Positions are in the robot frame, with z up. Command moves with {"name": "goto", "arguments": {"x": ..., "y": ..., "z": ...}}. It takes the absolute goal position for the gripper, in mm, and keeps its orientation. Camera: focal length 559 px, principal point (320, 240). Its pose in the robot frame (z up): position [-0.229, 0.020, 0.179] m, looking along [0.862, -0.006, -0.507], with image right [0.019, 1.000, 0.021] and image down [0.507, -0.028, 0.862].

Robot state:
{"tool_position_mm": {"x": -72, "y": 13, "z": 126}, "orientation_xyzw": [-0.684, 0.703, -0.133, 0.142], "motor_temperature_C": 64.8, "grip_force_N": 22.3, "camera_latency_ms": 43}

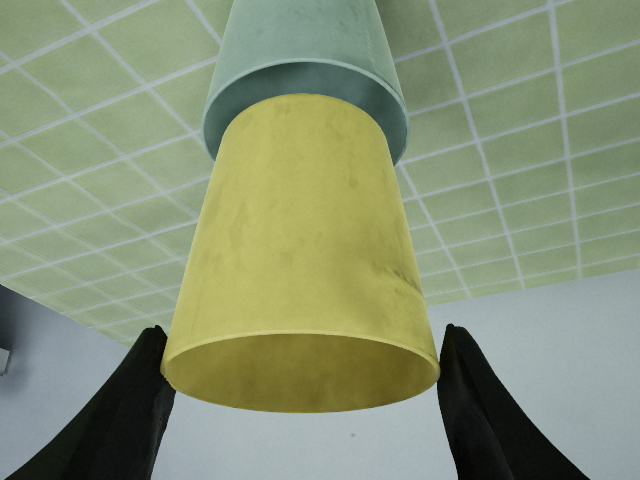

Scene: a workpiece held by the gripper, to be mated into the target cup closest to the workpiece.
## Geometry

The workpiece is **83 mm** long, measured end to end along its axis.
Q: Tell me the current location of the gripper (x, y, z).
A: {"x": -72, "y": 13, "z": 126}

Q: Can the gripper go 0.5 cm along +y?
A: {"name": "goto", "arguments": {"x": -72, "y": 18, "z": 126}}

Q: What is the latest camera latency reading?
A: 43 ms

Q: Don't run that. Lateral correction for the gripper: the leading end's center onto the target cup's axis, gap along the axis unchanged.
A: {"name": "goto", "arguments": {"x": -67, "y": 14, "z": 126}}
